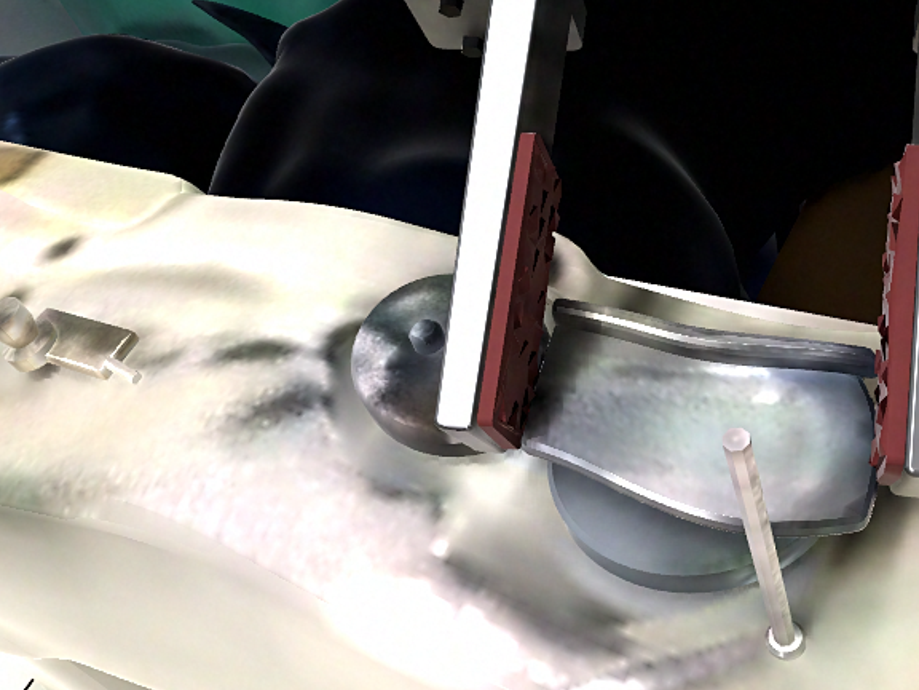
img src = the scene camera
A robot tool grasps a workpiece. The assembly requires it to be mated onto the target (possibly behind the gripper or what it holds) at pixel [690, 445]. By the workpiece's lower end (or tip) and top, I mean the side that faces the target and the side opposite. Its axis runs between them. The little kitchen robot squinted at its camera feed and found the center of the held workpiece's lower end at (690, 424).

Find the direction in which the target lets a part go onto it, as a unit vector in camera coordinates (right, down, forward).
[0.25, 0.61, 0.75]

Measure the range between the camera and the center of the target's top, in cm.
14.8 cm

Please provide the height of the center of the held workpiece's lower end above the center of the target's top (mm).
4.8 mm

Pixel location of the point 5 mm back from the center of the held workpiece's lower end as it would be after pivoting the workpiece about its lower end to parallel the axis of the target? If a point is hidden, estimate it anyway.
(684, 403)

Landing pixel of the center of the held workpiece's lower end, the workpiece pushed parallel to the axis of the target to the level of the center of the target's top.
(695, 444)

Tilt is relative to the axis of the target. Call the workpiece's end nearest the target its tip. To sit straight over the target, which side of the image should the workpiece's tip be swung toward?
Right

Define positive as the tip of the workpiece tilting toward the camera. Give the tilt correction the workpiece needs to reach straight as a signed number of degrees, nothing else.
-5.1

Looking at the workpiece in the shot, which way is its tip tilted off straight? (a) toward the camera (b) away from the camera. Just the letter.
a
